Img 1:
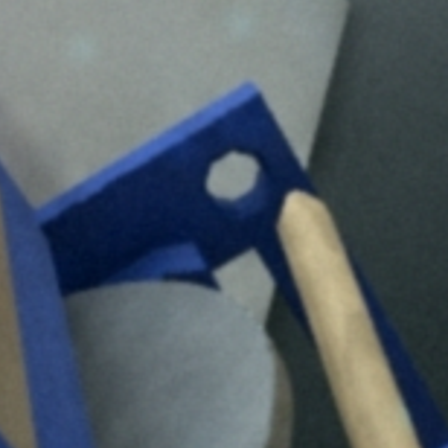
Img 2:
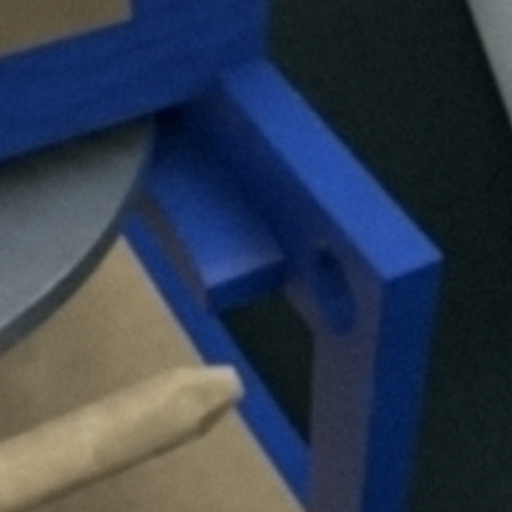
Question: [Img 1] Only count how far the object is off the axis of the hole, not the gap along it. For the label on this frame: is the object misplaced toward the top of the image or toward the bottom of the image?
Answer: Top
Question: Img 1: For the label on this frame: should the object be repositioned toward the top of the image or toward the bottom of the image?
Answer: Bottom
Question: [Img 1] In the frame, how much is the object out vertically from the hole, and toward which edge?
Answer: 2.0 mm, toward the top edge
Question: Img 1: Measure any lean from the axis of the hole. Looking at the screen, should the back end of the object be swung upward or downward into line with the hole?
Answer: upward
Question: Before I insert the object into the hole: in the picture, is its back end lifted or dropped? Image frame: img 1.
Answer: Dropped
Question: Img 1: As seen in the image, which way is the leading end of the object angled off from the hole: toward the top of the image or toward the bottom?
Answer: top
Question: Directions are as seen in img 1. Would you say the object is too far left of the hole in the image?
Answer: No
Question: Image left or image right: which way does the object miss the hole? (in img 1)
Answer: Image right
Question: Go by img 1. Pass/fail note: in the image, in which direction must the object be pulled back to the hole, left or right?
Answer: Left
